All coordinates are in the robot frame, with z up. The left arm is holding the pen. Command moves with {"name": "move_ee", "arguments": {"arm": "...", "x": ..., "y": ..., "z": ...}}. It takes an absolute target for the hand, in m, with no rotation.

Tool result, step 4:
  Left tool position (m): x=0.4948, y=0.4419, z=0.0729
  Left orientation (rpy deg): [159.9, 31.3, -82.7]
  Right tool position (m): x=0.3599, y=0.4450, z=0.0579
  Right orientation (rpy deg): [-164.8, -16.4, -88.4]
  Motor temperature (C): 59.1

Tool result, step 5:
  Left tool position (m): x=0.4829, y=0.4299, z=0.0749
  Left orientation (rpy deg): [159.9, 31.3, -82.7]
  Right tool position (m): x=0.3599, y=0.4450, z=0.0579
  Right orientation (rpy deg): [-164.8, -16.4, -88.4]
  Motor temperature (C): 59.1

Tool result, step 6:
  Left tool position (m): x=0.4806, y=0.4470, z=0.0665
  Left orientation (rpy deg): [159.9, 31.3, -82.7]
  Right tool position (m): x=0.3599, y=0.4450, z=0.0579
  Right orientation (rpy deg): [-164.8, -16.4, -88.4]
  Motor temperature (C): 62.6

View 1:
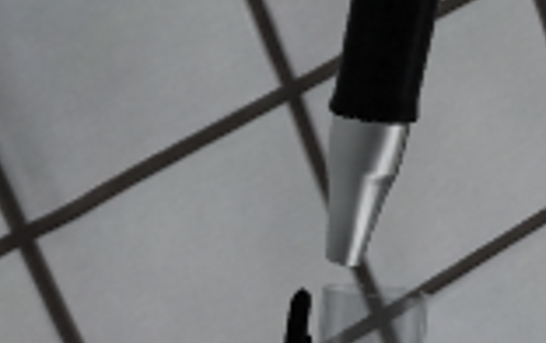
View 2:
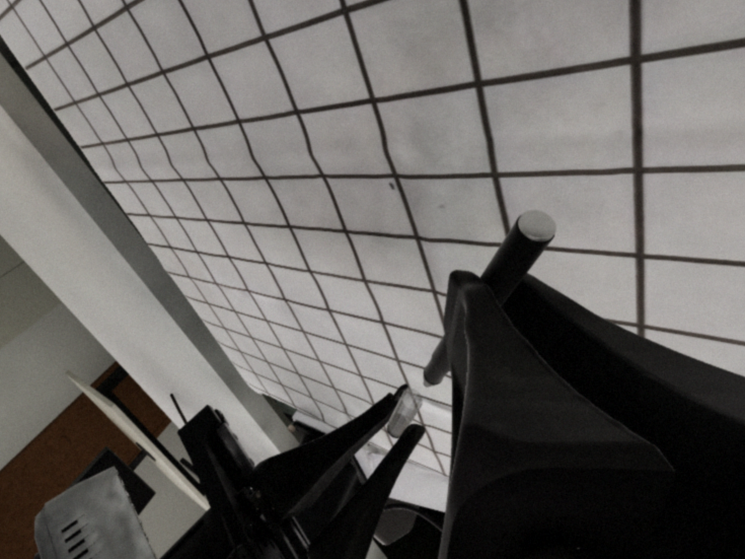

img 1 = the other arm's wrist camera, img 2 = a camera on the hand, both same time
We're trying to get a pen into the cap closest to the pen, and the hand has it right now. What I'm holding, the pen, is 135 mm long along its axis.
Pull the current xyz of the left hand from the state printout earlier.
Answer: x=0.4806, y=0.4470, z=0.0665

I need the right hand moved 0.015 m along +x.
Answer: {"name": "move_ee", "arguments": {"arm": "right", "x": 0.3749, "y": 0.4450, "z": 0.0579}}

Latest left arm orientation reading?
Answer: [159.9, 31.3, -82.7]
